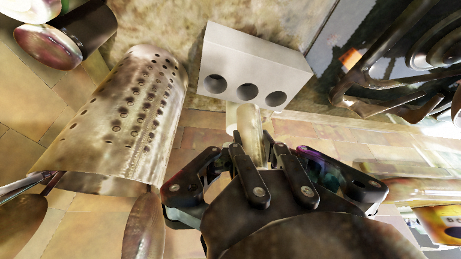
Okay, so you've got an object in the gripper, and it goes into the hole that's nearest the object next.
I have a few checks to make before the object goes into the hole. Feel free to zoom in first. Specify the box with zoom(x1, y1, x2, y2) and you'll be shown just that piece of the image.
zoom(200, 60, 320, 180)
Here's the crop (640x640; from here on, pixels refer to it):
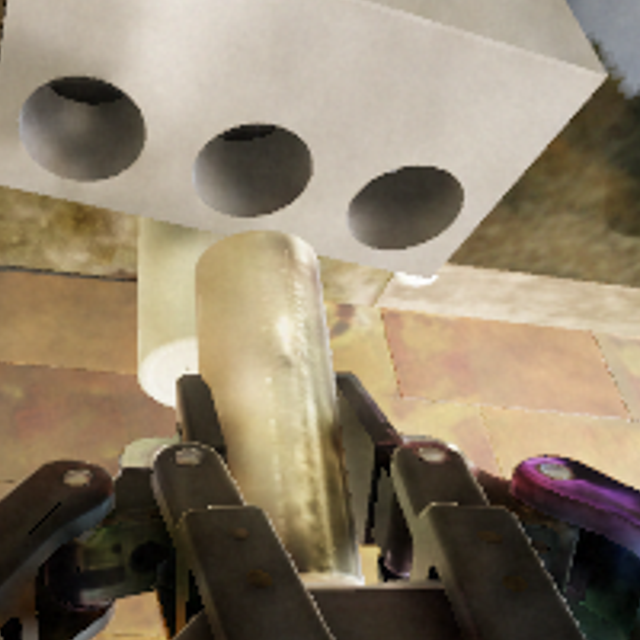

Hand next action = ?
Swing the object's back end 4° toward the viewer, pivoting on its leading end. Move the object 1.7 mm to the right and 2.2 mm toward the viewer. Then guide it straight in.

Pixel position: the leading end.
(255, 269)

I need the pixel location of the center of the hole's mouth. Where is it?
(252, 173)

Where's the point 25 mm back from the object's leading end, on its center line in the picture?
(263, 356)

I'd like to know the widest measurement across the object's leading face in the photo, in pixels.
124

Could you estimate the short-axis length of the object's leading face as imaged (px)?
76

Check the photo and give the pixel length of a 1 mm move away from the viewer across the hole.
2.9

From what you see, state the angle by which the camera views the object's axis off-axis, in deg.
52

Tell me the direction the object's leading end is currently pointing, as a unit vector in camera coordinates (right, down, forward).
[-0.01, -0.86, 0.51]

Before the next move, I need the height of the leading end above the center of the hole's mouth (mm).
31.7

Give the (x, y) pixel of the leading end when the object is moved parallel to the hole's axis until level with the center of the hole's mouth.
(246, 180)
